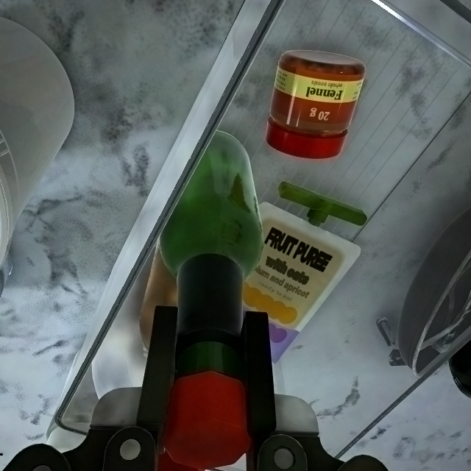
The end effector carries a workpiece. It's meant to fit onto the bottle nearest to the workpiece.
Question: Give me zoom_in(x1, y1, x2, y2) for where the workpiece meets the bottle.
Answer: zoom_in(130, 330, 270, 470)
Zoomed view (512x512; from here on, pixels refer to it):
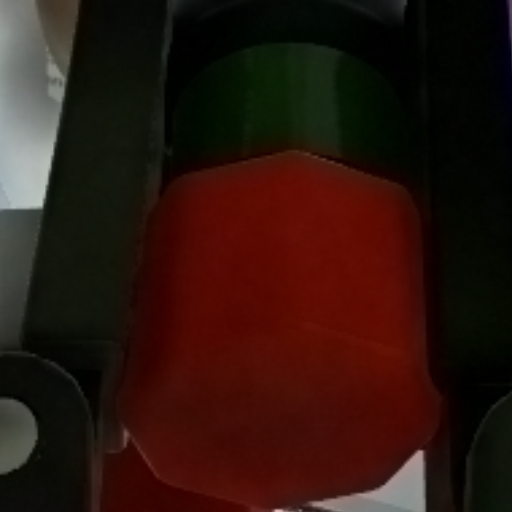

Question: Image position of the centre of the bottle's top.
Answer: (287, 236)

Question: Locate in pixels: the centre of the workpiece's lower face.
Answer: (282, 252)

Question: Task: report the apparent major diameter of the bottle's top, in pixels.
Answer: 246 px

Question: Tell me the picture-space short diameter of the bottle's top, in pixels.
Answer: 162 px

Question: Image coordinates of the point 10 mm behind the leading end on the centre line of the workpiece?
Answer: (280, 367)

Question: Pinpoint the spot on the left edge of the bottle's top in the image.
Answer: (163, 236)

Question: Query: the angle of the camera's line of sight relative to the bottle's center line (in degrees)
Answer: 51 deg

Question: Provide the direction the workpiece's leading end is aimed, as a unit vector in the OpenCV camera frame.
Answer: [-0.03, -0.54, 0.84]

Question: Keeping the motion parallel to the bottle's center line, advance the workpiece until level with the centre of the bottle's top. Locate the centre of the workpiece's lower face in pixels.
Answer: (283, 222)

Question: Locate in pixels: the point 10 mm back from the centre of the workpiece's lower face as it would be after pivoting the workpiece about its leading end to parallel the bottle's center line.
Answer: (280, 365)

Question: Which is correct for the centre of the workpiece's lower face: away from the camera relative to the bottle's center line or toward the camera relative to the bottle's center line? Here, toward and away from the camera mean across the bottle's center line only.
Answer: Toward

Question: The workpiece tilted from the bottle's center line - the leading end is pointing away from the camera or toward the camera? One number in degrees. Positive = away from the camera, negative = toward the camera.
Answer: -1
